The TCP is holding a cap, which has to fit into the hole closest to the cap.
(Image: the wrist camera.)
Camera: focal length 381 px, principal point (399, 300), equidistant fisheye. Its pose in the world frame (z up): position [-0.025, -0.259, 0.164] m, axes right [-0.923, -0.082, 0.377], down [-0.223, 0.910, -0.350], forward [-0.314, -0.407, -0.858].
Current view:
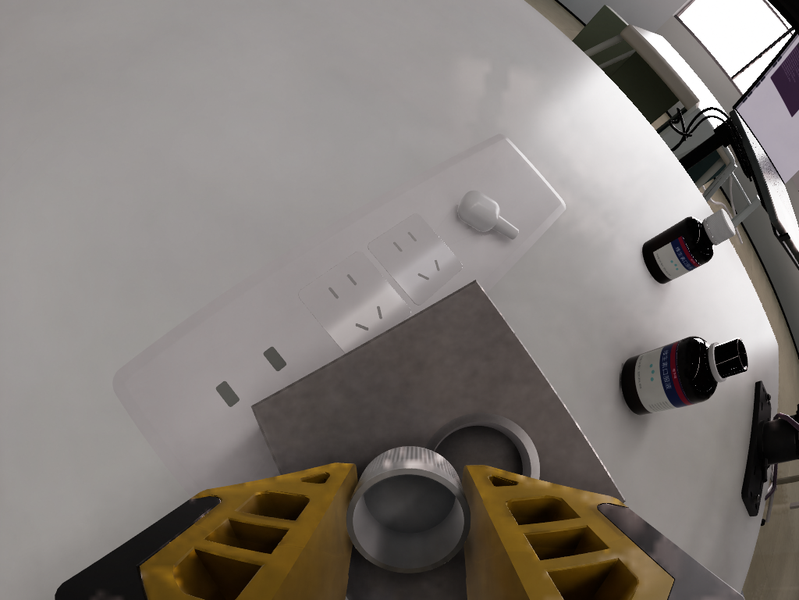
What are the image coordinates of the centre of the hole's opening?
(480, 472)
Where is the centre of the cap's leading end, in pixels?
(409, 492)
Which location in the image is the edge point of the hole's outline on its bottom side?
(481, 522)
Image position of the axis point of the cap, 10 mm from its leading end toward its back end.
(409, 507)
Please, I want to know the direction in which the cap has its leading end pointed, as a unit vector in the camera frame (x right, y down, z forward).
[0.04, 0.12, 0.99]
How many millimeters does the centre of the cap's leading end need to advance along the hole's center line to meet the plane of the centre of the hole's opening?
Hard to tell from nearly end-on: roughly 3 to 15 mm. A look from the side would help.
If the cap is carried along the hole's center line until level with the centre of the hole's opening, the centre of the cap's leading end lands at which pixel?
(411, 490)
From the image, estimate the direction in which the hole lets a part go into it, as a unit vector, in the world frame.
[-0.47, 0.00, -0.88]
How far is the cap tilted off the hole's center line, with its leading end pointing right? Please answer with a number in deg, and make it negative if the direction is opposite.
-3
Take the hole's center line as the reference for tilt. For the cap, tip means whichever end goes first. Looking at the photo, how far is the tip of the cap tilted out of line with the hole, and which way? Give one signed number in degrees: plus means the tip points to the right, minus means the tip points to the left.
-3°
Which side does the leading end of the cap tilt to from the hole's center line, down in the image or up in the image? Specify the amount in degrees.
18 degrees up
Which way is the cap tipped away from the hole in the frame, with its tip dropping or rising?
rising
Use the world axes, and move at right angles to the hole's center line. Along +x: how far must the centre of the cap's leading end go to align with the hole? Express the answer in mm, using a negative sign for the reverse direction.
-16.7
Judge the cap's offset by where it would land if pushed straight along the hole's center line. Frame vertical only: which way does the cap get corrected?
Toward the top
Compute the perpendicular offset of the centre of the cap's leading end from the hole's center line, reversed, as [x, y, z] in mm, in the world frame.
[-16.7, -6.2, 9.0]
